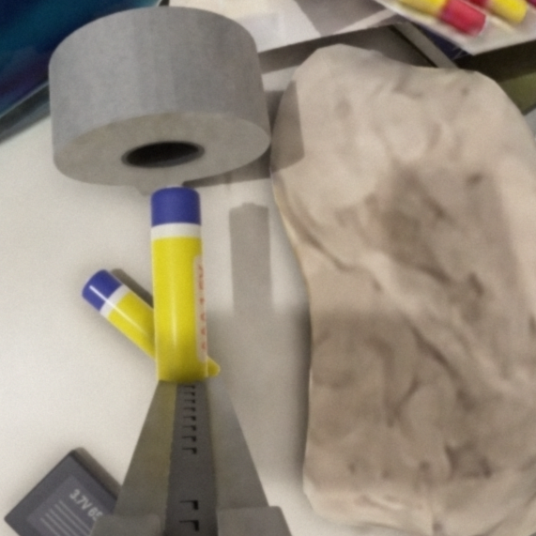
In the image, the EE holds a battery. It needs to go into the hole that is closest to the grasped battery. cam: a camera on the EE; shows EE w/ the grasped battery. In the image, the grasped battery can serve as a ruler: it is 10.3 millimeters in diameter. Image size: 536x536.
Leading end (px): (175, 186)
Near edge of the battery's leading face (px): (174, 180)
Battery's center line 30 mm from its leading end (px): (180, 331)
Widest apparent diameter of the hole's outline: 74 px
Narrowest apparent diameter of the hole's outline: 24 px
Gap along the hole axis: 9.0 mm
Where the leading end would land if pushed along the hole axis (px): (170, 146)
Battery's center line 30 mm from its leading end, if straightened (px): (190, 331)
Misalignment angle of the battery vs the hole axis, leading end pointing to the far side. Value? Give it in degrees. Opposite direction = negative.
0.4
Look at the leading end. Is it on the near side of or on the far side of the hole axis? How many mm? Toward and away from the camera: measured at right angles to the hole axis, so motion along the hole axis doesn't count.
Near side, 5.3 mm
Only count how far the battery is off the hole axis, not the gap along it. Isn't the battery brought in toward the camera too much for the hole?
Yes
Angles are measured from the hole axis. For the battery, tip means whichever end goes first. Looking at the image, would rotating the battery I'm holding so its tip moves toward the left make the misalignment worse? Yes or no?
No
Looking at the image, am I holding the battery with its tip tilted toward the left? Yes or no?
No
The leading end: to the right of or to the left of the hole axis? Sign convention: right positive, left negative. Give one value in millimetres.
1.8
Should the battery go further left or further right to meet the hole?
left
